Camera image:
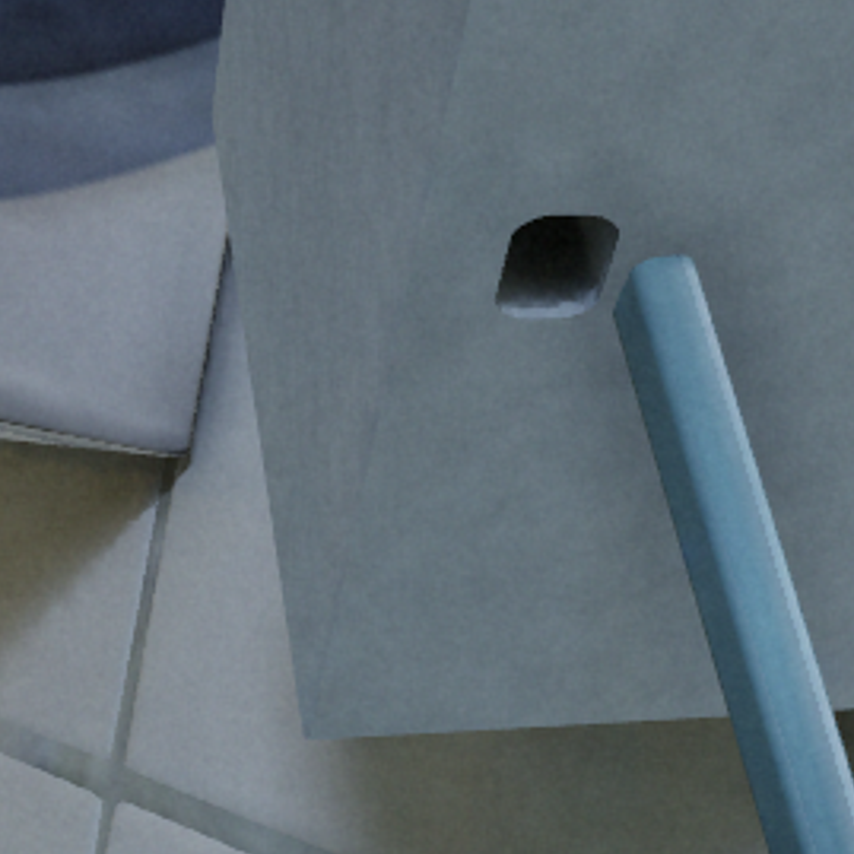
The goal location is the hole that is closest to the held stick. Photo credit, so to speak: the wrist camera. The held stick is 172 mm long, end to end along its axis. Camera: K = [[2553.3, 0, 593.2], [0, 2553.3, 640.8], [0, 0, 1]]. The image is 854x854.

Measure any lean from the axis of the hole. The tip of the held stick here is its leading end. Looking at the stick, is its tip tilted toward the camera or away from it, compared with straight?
toward
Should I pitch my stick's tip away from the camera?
Yes.
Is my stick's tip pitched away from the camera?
No.
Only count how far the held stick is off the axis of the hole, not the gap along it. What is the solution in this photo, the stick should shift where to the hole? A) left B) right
A
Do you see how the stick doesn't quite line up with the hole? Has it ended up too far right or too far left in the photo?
It's ended up too far right.
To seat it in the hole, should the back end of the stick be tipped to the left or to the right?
left
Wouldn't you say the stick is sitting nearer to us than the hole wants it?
Yes
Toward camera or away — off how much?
3 mm toward the camera.
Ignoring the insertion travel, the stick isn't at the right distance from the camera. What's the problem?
It's too close to the camera.
